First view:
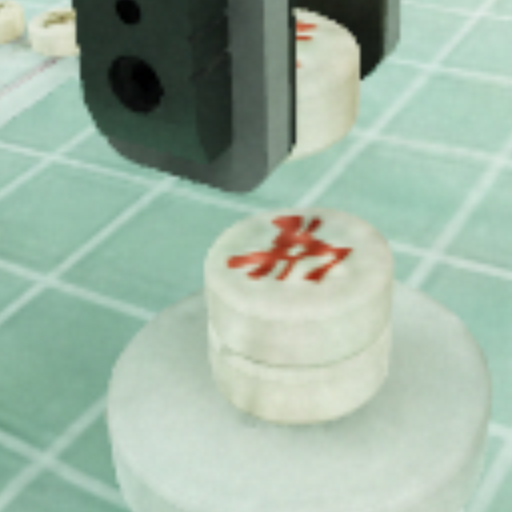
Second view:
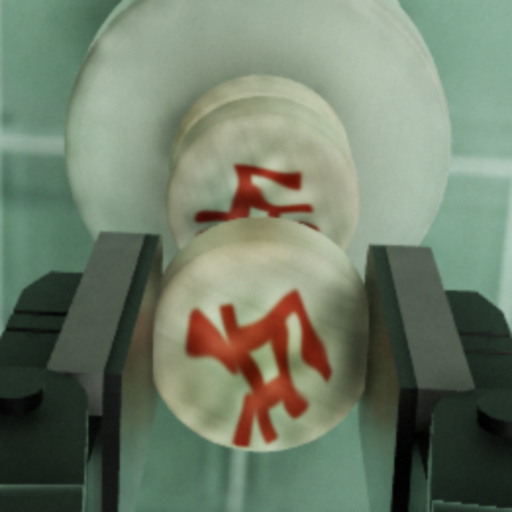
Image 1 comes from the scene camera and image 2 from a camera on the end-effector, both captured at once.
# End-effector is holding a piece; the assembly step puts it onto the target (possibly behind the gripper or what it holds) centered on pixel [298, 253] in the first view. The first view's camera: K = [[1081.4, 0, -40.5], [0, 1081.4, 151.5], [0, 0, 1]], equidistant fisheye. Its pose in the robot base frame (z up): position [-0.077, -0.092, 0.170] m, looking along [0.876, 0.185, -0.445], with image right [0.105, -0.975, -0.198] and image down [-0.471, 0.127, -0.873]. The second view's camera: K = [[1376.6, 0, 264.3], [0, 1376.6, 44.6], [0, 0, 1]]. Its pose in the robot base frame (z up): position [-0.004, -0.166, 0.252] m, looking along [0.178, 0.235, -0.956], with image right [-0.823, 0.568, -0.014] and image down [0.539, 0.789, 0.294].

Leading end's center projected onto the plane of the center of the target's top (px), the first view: (267, 246)
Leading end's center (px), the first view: (258, 117)
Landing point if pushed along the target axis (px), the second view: (263, 242)
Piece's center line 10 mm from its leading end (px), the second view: (260, 353)
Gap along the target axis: 19.1 mm

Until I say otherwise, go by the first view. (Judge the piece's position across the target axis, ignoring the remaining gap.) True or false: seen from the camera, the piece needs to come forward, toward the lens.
True

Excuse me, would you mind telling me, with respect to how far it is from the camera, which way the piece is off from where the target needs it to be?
Too far from the camera
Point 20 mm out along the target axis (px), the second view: (259, 282)

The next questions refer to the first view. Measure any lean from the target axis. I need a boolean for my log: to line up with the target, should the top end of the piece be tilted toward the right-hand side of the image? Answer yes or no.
no
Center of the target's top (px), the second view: (262, 210)
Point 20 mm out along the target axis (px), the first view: (291, 115)
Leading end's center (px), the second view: (261, 314)
